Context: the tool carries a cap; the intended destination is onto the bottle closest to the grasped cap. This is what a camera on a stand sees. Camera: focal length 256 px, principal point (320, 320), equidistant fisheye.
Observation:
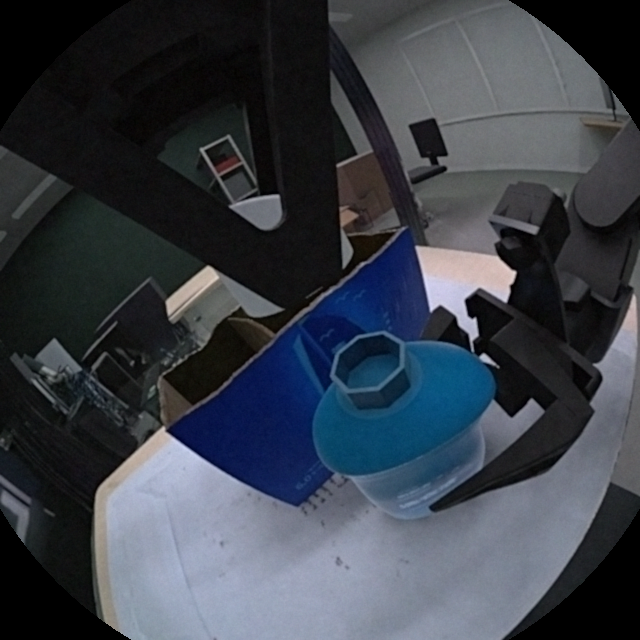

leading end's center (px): (296, 276)
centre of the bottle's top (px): (367, 359)
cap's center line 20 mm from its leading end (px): (255, 210)
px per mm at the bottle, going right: 3.1
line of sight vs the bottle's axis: 45 deg
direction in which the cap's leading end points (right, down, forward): [0.46, 0.74, 0.48]
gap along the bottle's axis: 35.1 mm
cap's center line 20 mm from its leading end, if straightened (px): (257, 209)
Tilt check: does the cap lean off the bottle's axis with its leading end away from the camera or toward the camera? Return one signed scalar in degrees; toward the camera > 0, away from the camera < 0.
3
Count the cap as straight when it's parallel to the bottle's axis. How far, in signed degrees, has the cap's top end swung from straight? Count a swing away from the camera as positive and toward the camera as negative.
+3°
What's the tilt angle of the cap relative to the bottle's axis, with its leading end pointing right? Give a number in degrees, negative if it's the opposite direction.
1
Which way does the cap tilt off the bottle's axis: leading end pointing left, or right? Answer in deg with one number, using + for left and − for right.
-1
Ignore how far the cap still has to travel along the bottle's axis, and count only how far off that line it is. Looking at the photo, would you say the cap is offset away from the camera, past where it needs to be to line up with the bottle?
Yes
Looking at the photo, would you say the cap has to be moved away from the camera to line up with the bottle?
No
